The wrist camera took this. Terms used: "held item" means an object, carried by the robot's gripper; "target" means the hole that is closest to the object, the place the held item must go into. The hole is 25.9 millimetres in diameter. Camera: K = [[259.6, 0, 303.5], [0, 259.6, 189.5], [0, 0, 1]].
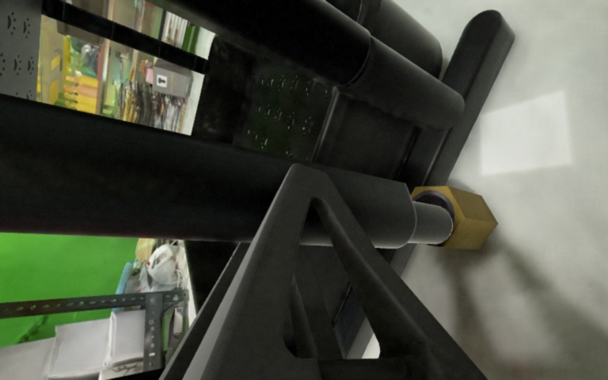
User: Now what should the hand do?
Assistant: Tilt the object's rear end 4 degrees closer to the camera, pivoting on its leading end. Move the object 5 mm up in the image and 10 mm farther from the camera. Then push it straight in.
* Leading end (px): (434, 224)
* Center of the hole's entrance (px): (428, 215)
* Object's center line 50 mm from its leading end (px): (368, 216)
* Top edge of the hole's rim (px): (431, 194)
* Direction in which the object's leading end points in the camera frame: [0.86, 0.14, 0.48]
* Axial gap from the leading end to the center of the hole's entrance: 9 mm
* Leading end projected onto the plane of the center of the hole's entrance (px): (442, 225)
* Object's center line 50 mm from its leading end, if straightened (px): (374, 216)
